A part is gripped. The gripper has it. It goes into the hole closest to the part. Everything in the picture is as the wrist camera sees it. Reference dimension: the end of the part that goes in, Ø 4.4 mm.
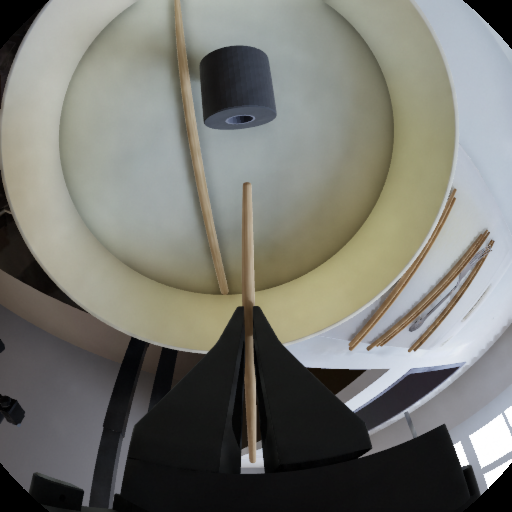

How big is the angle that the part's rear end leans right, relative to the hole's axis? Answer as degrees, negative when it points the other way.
-6
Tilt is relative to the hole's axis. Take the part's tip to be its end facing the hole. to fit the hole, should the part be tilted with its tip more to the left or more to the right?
left
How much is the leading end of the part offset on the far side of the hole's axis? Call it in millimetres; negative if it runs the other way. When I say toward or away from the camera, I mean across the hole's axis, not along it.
2.0
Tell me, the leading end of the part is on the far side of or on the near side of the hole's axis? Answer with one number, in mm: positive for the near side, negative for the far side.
-2.0
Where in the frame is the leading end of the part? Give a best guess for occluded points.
(247, 182)
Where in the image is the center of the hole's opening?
(240, 119)
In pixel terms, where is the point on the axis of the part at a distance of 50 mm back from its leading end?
(248, 294)
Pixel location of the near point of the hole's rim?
(239, 115)
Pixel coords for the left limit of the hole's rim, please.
(227, 121)
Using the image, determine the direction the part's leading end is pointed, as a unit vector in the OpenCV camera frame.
[0.00, -0.96, -0.28]
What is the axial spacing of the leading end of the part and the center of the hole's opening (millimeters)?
26.5 mm
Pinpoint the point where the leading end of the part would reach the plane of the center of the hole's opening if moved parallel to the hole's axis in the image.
(240, 121)
